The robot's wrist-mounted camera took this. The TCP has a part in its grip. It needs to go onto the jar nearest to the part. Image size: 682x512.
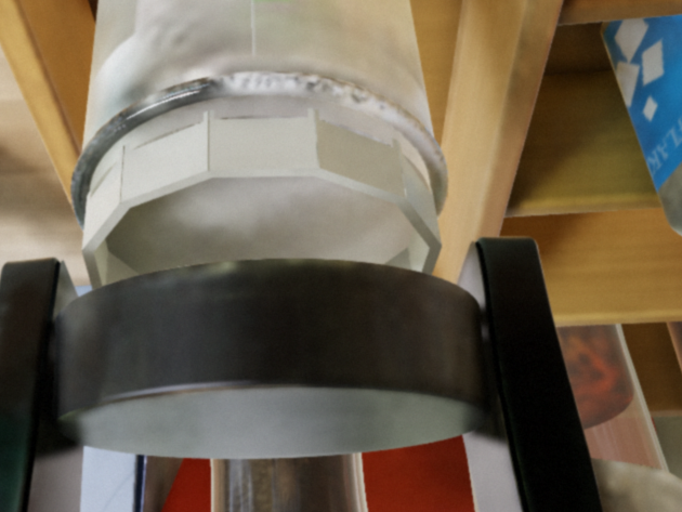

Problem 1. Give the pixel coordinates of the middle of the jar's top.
[259, 273]
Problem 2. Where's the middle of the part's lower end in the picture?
[264, 328]
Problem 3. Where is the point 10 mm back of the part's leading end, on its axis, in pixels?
[268, 412]
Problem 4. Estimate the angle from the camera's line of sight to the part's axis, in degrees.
75°
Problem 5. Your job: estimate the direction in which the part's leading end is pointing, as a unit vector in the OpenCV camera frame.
[-0.02, -0.92, 0.38]
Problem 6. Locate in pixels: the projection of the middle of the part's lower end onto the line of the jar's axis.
[261, 326]
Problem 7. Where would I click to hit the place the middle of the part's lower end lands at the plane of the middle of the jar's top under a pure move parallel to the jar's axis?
[262, 276]
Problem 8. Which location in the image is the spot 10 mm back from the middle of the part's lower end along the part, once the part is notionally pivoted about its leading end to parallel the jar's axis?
[267, 407]
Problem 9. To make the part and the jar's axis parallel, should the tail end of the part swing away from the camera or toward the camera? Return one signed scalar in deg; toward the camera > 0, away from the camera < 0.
12
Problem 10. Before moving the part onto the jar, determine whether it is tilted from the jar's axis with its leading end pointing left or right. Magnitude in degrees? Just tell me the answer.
Left, 1°
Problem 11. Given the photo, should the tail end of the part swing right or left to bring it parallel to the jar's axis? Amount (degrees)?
Left, 1°
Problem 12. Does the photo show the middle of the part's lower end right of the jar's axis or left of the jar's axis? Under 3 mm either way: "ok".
ok
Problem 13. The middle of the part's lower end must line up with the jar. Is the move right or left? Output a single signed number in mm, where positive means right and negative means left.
-0.4
